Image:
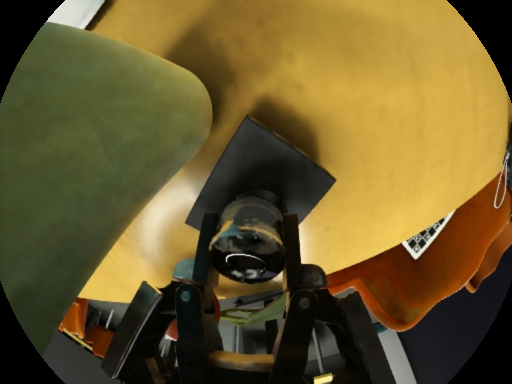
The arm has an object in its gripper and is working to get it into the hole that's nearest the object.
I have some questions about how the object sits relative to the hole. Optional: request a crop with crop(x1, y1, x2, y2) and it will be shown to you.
crop(190, 160, 340, 310)
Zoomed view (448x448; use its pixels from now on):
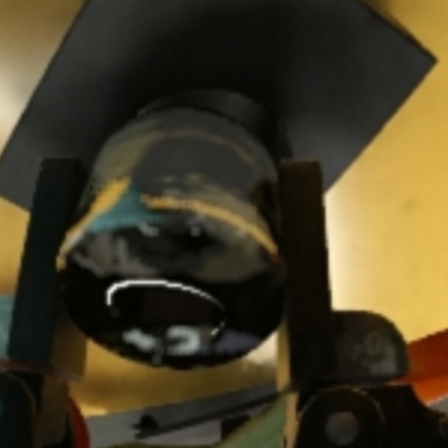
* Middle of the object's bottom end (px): (186, 183)
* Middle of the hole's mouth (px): (204, 170)
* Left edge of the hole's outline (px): (113, 173)
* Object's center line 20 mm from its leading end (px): (179, 249)
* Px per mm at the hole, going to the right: 4.8
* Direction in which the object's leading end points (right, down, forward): [0.05, -0.44, 0.90]
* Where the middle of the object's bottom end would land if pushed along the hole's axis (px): (186, 170)
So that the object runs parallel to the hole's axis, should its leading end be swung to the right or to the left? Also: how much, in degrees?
4° left
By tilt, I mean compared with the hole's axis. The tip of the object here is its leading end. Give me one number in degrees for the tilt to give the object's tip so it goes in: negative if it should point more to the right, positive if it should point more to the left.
+4°
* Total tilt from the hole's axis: 4°
